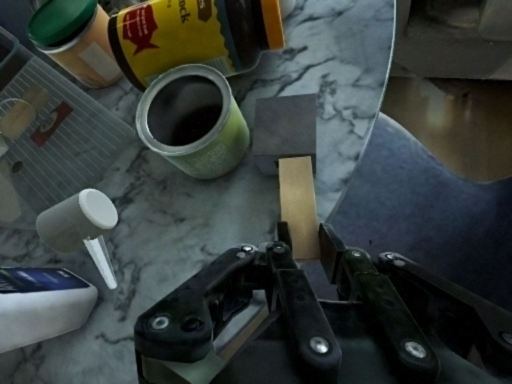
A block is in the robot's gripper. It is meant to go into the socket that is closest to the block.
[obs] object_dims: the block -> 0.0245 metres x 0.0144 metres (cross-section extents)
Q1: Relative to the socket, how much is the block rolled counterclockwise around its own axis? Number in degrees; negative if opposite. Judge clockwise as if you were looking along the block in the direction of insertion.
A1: -3
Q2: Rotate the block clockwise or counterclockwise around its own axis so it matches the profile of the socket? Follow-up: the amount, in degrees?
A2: 3° counterclockwise
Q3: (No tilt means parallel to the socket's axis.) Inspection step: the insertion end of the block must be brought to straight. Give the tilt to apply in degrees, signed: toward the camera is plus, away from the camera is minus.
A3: 7°
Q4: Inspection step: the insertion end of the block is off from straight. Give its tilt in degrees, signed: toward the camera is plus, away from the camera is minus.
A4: -7°
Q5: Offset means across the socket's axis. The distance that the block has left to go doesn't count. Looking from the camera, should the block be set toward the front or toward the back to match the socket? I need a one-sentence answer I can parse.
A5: It should be set toward the back.
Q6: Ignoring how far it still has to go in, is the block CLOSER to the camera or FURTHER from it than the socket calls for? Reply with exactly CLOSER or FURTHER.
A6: CLOSER
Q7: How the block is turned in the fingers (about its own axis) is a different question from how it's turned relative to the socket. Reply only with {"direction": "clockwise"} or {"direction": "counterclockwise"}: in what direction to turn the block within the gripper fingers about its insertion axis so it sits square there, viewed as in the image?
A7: {"direction": "clockwise"}
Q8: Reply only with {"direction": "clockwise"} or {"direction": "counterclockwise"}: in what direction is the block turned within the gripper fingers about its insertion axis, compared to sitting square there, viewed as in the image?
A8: {"direction": "counterclockwise"}
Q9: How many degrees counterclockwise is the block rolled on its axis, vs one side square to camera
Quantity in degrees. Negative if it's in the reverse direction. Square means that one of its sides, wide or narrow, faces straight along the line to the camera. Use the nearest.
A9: 0
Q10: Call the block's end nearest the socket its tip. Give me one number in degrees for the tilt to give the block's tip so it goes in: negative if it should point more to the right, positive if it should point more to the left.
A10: -5°
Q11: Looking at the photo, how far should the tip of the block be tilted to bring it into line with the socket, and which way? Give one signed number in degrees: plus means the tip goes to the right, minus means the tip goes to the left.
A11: 5°
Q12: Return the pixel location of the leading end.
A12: (294, 161)
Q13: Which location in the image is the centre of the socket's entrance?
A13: (290, 164)
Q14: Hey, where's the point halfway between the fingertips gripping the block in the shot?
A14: (300, 234)
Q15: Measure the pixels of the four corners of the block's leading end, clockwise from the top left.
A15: (278, 158), (310, 155), (310, 165), (279, 167)
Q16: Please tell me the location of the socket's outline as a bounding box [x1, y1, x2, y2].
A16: [273, 160, 306, 168]
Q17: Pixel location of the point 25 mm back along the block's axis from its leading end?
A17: (296, 191)
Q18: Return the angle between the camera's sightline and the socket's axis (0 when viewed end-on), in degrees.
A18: 68
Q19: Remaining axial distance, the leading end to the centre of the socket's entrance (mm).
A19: 3.9 mm
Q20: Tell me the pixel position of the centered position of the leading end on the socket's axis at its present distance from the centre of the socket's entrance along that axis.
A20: (290, 168)
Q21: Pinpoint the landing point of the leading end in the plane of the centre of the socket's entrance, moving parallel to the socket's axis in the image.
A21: (294, 157)
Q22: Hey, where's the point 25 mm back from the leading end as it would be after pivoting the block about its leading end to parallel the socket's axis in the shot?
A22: (293, 192)
